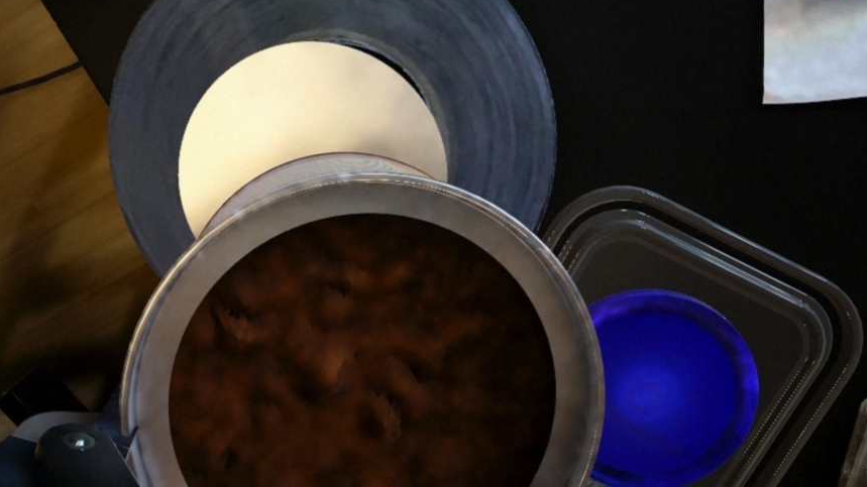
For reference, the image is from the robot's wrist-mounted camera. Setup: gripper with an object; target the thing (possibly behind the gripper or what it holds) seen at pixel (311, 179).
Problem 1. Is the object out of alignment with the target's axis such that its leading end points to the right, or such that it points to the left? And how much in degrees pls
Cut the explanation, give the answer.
8 deg left

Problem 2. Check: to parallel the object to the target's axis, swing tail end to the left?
yes

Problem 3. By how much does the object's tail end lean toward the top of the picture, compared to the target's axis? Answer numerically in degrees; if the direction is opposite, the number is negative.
3

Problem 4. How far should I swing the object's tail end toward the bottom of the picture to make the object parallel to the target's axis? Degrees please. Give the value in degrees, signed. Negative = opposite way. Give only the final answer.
3

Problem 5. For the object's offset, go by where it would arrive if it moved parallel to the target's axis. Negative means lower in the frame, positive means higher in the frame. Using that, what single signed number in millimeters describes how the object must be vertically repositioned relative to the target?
+34.2 mm

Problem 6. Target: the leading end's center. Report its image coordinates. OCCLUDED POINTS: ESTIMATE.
(344, 313)

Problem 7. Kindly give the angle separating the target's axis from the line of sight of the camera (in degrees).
11

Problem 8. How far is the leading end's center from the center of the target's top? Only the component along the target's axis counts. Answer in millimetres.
Can't tell exactly when looking along the axis: roughly 0 to 10 mm. A look from the side would help.

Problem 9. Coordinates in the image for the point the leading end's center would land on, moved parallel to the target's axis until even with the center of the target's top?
(346, 304)
